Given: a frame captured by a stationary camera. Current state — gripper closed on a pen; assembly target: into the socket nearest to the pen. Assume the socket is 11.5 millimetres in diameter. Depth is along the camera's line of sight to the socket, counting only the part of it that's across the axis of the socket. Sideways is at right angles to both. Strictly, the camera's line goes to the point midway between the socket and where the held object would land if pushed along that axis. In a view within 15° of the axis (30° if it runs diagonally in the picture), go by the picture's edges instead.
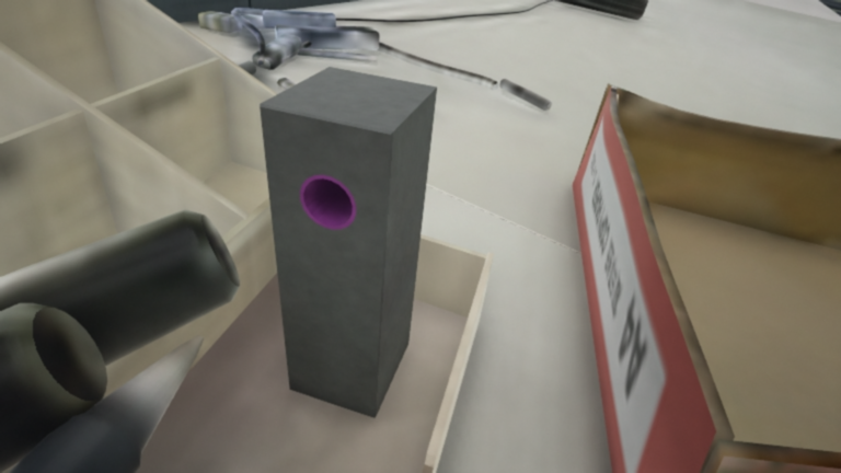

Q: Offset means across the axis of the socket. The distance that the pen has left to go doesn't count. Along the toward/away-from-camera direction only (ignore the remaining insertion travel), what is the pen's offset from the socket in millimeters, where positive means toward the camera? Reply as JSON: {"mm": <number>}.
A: {"mm": -3}
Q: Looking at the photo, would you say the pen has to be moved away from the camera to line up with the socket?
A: No
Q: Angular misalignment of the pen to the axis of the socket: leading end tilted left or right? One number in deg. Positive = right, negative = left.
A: -1
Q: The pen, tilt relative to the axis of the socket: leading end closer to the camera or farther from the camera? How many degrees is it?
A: closer, 1°
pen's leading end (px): [200, 337]
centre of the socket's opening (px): [327, 203]
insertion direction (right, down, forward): [0.30, -0.53, 0.80]
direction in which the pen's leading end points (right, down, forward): [0.30, -0.55, 0.78]
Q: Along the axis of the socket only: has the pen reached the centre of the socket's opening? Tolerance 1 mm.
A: no
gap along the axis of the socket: 40 mm
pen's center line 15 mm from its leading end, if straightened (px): [122, 419]
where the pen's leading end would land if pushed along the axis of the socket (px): [321, 211]
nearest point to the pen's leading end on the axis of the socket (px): [206, 329]
